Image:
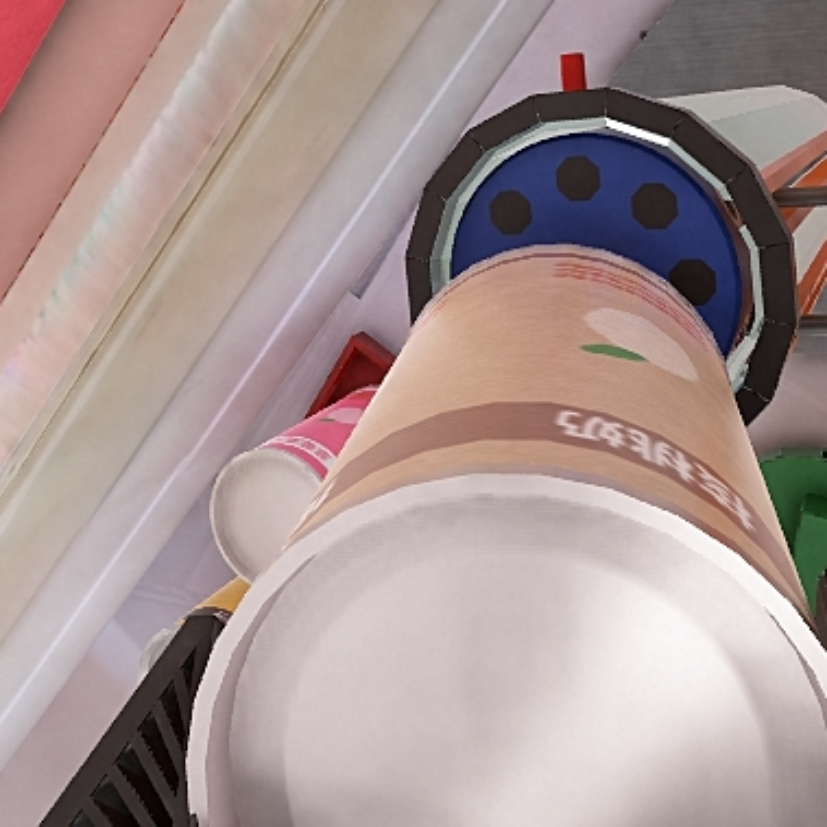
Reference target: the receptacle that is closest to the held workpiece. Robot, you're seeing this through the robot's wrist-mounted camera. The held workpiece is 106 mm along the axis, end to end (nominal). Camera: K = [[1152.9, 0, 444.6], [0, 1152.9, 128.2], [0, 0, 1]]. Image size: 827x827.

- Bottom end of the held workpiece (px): (559, 411)
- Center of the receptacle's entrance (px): (587, 289)
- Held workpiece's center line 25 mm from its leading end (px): (554, 463)
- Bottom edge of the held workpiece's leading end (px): (559, 574)
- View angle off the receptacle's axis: 19.1°
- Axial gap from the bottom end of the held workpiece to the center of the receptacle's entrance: 19.6 mm
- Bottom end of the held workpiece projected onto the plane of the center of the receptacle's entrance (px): (589, 383)
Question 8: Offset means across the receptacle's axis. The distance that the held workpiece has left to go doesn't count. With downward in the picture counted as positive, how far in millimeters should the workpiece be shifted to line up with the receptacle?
-18.5 mm
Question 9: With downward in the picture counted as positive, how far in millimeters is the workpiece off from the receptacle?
+18.5 mm
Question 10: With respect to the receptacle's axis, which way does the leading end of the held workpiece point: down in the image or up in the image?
Up
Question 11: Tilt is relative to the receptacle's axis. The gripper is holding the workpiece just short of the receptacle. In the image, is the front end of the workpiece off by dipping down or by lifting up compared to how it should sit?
up
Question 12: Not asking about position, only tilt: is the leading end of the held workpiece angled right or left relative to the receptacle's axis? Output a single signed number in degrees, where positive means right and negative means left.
-15.2
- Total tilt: 15.4°
